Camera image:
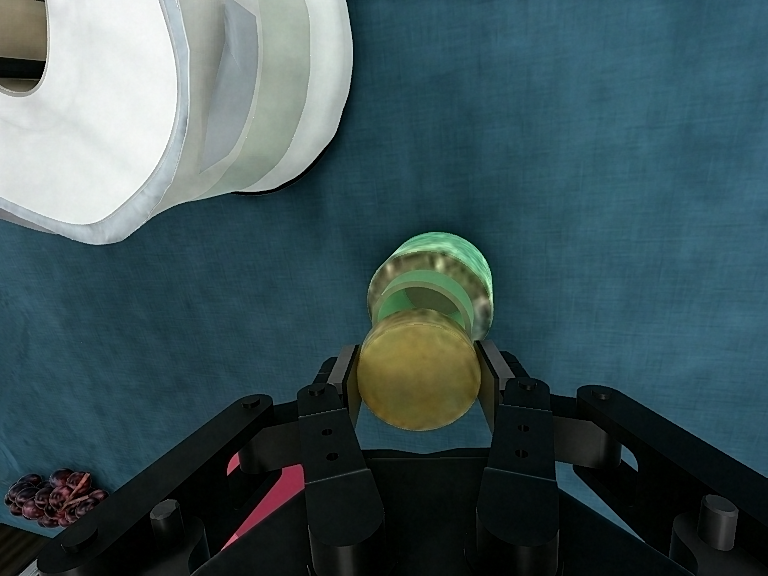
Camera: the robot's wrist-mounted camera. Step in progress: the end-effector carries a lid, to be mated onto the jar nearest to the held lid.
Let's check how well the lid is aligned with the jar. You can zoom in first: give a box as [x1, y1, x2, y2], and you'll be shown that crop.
[290, 230, 540, 480]
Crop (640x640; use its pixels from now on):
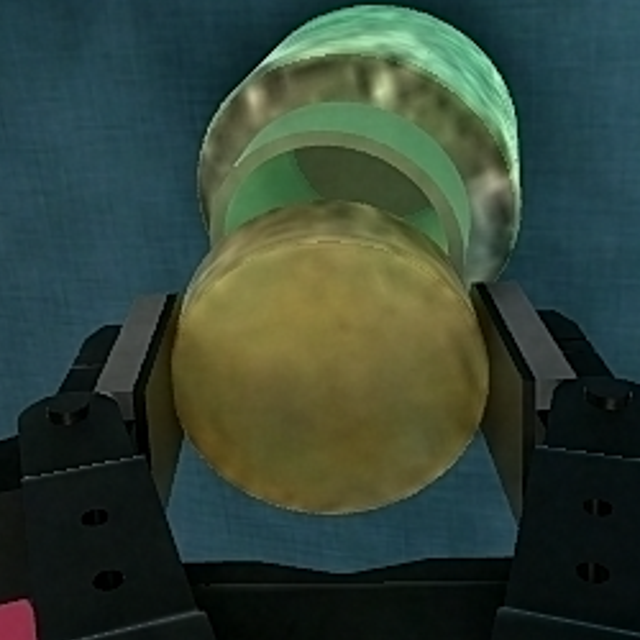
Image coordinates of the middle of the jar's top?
[332, 250]
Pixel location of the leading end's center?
[325, 334]
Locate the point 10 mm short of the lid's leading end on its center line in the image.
[327, 368]
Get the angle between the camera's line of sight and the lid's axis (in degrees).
30
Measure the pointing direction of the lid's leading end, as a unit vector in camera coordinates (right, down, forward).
[0.06, -0.33, 0.94]
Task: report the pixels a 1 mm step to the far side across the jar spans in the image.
5.3
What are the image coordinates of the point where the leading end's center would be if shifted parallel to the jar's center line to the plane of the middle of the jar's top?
[334, 310]
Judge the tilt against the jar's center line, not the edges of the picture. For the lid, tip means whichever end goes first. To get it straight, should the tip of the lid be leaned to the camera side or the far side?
Lean it 8° to the camera side.
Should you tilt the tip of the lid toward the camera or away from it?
toward
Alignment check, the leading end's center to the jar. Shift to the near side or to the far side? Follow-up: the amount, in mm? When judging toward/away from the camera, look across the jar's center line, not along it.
10.9 mm to the near side
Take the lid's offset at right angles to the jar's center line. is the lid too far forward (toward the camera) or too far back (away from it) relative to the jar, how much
too far back, 10.9 mm
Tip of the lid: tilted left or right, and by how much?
Left by 11°
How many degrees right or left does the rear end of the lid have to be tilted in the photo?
11° left.
